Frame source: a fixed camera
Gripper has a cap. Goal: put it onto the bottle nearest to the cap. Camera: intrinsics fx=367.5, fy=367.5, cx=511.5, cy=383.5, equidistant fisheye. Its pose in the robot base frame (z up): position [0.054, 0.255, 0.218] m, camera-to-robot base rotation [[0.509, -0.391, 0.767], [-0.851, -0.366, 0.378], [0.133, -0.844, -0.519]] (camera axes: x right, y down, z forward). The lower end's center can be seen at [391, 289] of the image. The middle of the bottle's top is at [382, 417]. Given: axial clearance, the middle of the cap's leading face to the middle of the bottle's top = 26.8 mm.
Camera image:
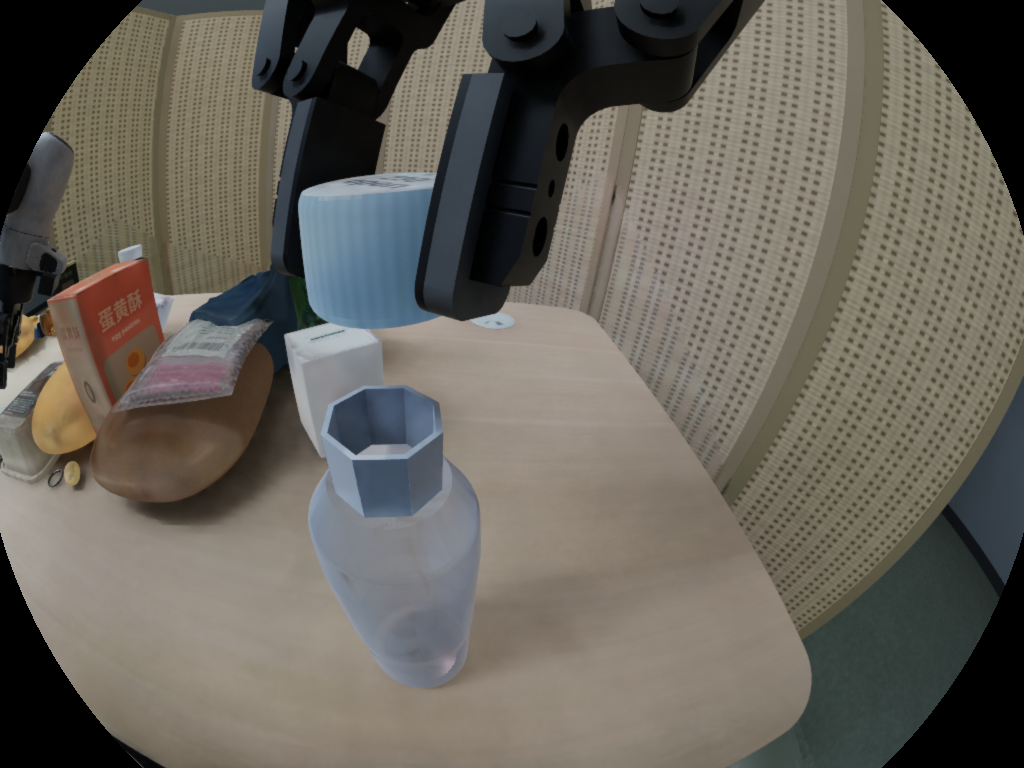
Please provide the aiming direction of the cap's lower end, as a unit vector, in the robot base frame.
[0.12, 0.01, -0.99]
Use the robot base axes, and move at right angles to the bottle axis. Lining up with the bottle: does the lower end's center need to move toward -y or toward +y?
-y
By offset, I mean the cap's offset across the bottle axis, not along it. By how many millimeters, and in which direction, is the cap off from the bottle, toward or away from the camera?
7.5 mm away from the camera
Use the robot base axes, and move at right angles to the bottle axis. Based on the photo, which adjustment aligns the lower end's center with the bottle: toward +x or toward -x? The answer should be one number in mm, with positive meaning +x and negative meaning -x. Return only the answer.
-7.1
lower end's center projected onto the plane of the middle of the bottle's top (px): [393, 398]
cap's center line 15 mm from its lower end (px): [386, 218]
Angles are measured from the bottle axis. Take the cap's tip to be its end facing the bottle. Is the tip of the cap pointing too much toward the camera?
No
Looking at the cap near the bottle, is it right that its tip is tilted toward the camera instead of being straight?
No
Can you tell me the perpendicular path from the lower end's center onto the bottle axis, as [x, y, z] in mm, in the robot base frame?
[-7.1, -3.7, 0.0]
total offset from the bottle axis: 8.0 mm
